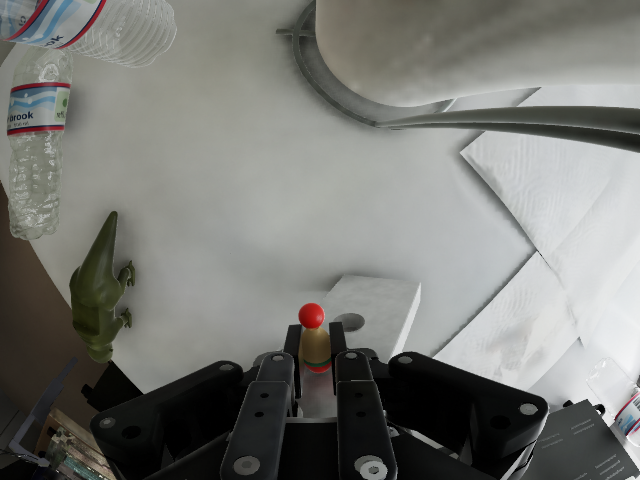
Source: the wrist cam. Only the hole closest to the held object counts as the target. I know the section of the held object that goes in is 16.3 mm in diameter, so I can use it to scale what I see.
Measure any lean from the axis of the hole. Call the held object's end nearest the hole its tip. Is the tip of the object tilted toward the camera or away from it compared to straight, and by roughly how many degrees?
Away from the camera, 9°

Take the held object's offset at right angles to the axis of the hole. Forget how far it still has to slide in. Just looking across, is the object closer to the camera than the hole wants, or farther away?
closer

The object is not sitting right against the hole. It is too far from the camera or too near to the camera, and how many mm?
Too near to the camera, by 7.1 mm.

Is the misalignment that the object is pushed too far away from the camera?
No
